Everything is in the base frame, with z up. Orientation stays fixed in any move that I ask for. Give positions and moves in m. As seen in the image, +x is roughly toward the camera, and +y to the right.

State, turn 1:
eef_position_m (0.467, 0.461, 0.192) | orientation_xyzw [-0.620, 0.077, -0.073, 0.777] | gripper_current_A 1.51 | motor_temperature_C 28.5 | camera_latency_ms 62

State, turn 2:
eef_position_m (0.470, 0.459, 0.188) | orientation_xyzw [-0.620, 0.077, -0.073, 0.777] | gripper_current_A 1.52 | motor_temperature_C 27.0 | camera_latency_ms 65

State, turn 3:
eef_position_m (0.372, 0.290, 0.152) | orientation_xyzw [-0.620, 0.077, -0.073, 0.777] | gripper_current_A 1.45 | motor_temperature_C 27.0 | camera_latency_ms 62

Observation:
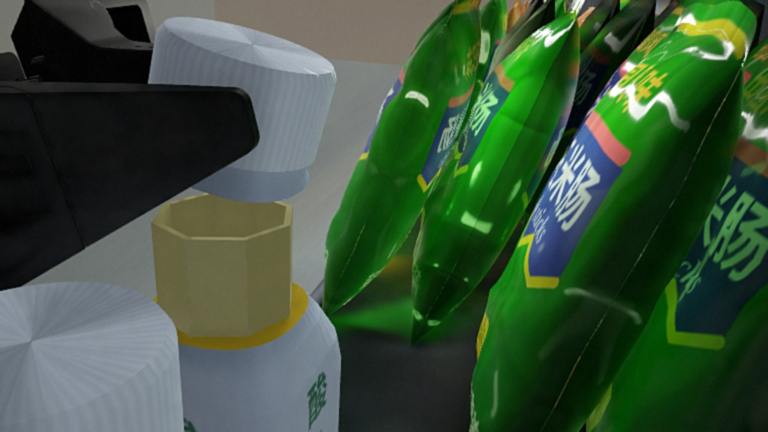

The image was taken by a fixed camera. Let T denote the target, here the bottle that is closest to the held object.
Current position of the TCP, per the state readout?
(0.372, 0.290, 0.152)
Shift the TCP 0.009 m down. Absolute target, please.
(0.372, 0.290, 0.143)
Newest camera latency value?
62 ms
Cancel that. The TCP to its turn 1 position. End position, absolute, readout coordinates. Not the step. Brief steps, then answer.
Now at (0.372, 0.290, 0.152)
Move by (0.095, 0.171, 0.040)
x: 0.372 + 0.095 = 0.467
y: 0.290 + 0.171 = 0.461
z: 0.152 + 0.040 = 0.192
Final answer: (0.467, 0.461, 0.192)
